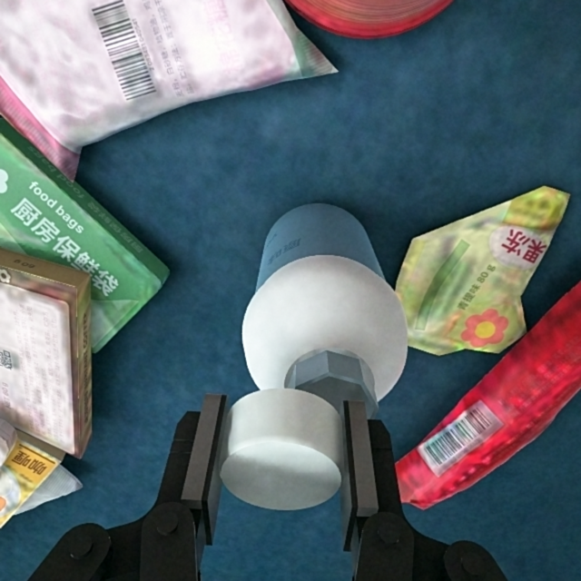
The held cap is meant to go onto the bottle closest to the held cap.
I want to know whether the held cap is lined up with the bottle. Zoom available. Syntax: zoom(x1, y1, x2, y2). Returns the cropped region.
zoom(160, 281, 460, 581)
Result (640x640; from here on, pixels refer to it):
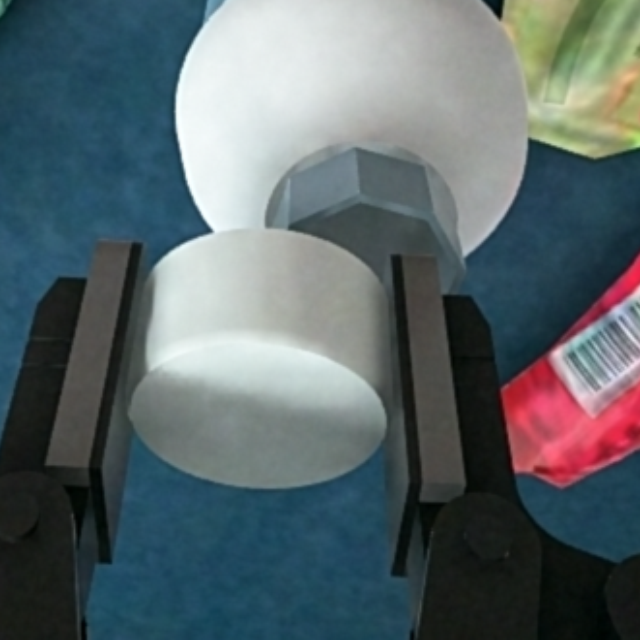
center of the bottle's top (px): (366, 279)
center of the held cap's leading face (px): (265, 311)
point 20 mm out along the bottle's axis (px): (374, 369)
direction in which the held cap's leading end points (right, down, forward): [0.05, -0.61, 0.79]
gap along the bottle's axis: 9.0 mm
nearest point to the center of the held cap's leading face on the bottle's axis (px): (369, 317)
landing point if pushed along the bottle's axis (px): (266, 273)
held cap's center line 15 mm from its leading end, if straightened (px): (261, 384)
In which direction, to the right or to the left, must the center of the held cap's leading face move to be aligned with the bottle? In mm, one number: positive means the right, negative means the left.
15.2
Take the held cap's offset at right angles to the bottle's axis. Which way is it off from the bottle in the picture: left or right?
Left
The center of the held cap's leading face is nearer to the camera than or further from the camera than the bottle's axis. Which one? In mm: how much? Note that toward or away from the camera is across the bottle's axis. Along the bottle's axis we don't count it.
nearer, 1.4 mm
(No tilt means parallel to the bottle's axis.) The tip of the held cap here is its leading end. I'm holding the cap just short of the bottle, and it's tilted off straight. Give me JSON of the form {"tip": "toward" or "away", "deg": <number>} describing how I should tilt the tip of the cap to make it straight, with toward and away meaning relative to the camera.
{"tip": "away", "deg": 15}
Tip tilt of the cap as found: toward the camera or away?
As found, the tip is tilted 15° toward the camera.
